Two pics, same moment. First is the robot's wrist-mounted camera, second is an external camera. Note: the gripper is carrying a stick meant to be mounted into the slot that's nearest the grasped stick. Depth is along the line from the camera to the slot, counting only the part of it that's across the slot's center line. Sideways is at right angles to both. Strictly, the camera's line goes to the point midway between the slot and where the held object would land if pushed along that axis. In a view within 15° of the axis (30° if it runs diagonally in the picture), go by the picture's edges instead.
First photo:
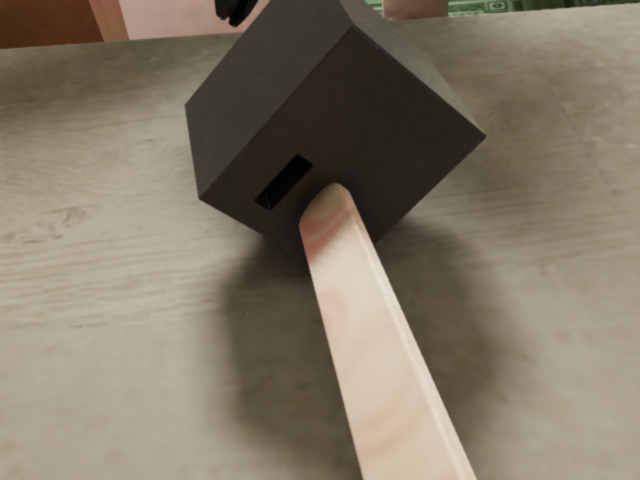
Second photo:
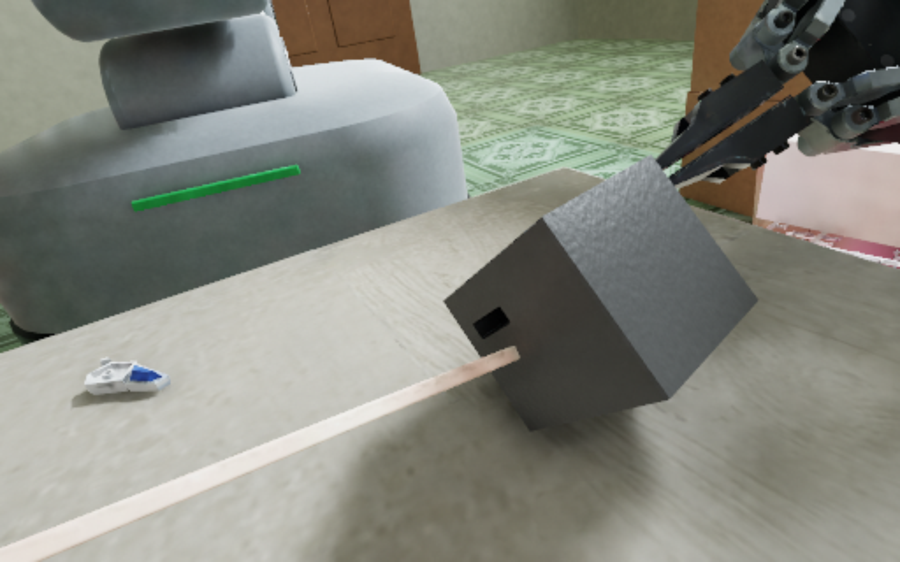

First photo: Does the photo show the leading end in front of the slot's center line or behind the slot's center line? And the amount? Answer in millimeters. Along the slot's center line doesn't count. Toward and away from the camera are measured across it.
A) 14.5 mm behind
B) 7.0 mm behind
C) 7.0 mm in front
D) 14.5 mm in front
B
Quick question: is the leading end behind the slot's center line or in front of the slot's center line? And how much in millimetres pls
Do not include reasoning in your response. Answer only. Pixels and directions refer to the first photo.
7.0 mm behind
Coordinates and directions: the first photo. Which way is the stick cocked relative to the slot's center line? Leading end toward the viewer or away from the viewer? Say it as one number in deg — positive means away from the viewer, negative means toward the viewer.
14
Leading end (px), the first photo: (320, 200)
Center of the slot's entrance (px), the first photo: (283, 183)
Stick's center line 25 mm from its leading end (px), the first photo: (336, 247)
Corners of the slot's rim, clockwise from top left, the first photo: (297, 153), (314, 164), (270, 211), (253, 201)
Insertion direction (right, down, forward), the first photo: [-0.21, -0.62, 0.76]
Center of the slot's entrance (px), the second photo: (490, 323)
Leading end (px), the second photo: (510, 354)
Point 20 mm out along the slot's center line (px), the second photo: (436, 361)
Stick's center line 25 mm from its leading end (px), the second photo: (436, 385)
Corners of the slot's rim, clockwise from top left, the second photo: (472, 324), (499, 305), (511, 323), (482, 339)
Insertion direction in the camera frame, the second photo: [0.73, -0.43, 0.54]
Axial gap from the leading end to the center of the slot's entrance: 1.7 mm
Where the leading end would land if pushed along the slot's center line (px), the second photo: (515, 351)
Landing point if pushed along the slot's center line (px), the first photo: (319, 196)
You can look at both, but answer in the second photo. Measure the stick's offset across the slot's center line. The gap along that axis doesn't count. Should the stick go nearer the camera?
No
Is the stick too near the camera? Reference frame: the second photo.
Yes
